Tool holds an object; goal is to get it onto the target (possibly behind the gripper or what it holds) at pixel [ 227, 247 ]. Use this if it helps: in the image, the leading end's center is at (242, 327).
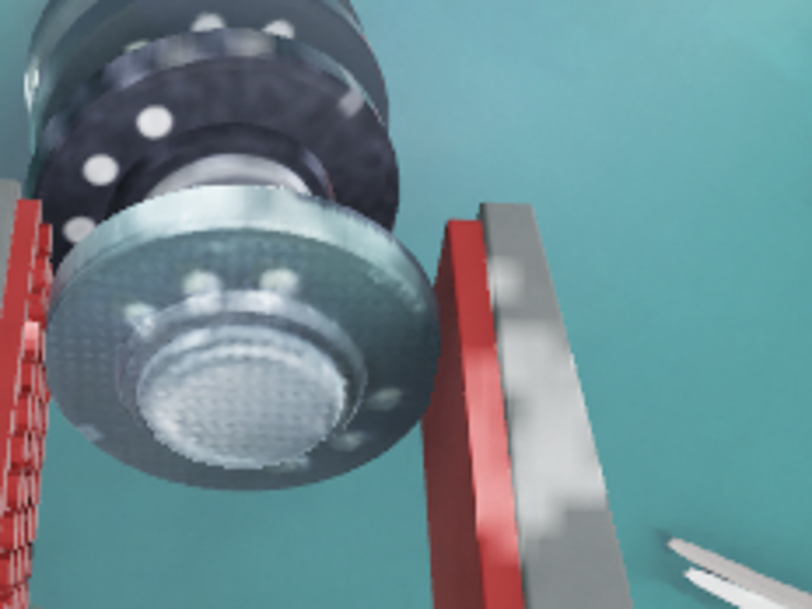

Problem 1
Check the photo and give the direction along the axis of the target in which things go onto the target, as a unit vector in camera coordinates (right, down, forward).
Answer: [-0.16, -0.54, 0.83]

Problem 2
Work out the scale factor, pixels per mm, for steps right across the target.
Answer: 10.7

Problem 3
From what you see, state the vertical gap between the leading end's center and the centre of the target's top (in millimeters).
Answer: 7 mm

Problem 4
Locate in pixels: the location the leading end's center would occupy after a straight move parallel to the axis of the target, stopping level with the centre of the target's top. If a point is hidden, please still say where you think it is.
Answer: (227, 282)

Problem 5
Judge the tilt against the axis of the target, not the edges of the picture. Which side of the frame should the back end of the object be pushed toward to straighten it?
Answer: Right

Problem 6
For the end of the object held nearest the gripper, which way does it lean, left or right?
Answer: left

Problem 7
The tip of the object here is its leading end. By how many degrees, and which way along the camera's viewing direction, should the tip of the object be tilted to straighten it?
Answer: 6° away from the camera

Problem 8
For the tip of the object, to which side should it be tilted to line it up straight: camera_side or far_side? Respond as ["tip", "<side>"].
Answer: ["tip", "far_side"]

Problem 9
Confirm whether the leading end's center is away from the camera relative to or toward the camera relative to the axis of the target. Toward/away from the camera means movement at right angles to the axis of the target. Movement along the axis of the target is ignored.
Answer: away

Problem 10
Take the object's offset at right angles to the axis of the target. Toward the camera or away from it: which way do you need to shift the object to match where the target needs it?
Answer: Toward
